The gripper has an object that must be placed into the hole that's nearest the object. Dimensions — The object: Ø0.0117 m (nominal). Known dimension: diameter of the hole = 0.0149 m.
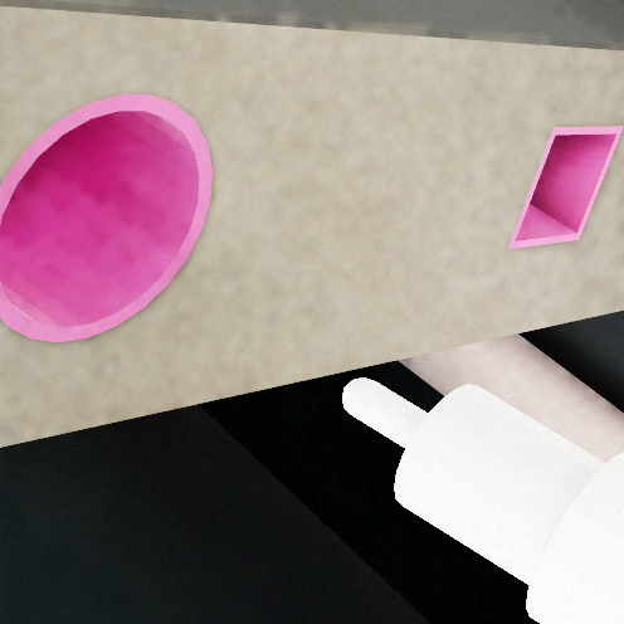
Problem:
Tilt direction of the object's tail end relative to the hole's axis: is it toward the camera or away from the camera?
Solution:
away
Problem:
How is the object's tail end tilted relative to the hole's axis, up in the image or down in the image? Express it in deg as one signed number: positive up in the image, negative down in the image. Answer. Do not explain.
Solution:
3
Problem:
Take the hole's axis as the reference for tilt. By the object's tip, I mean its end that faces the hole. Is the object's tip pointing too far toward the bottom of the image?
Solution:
Yes
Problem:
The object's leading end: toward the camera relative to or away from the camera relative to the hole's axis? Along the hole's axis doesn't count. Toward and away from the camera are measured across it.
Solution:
away
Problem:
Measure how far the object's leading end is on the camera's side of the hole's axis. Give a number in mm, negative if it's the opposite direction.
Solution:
-4
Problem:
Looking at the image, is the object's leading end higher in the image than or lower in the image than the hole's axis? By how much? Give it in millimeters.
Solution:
0 mm
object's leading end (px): [346, 388]
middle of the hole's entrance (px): [103, 221]
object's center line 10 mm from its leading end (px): [477, 468]
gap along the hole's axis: 18 mm
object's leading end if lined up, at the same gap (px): [315, 366]
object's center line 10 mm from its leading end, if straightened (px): [470, 472]
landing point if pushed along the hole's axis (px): [143, 249]
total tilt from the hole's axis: 5°
